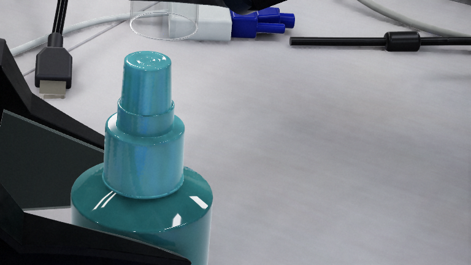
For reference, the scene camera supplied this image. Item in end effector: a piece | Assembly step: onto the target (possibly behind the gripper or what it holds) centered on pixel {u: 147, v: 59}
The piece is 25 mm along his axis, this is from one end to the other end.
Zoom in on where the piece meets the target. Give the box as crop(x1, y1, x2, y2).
crop(70, 0, 210, 140)
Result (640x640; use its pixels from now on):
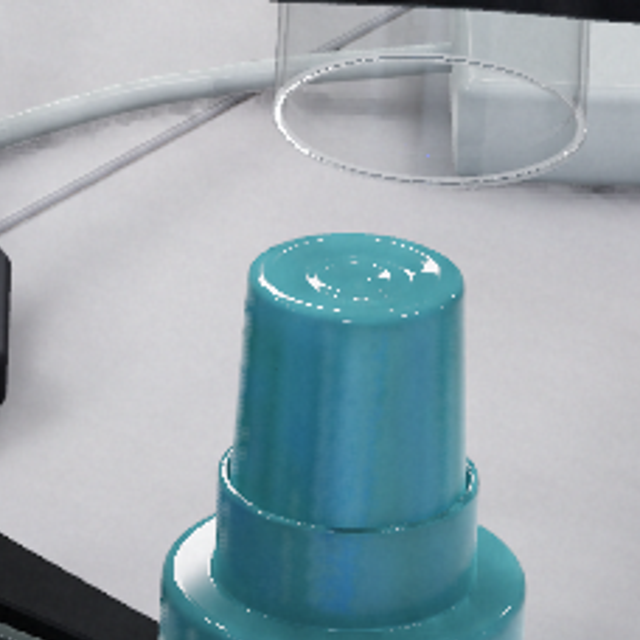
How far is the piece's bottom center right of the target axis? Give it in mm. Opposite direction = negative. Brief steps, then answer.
Bottom at (429, 121), target at (357, 272)
Gap along the axis ≈ 11.0 mm
Pushed straight on, it lands at (422, 274)
Its miss has a component of 65.5 px right
Scale that way ≈ 15.07 px/mm
Offset = 65.5 / 15.07 = 4.3 mm
So: 4.3
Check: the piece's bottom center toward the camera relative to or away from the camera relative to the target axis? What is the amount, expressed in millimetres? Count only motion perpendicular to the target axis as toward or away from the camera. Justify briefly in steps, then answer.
Bottom at (429, 121), target at (357, 272)
Gap along the axis ≈ 11.0 mm
Pushed straight on, it lands at (422, 274)
Its miss has a component of 1.1 px away from the camera
Scale that way ≈ 6.29 px/mm
Offset = 1.1 / 6.29 = 0.2 mm
So: 0.2 mm away
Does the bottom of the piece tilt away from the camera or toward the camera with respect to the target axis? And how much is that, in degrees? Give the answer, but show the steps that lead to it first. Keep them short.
If it were straight, the piece would be seen about 67° from end-on
It's seen about 66° from end-on
Its top leans 67 - 66 = 1° toward the camera, so its bottom points away from the camera
So: 1° away
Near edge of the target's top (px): (354, 319)
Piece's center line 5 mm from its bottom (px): (433, 50)
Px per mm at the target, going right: 15.1
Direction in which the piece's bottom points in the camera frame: [-0.09, 0.86, 0.50]
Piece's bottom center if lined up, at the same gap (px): (363, 118)
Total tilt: 1°
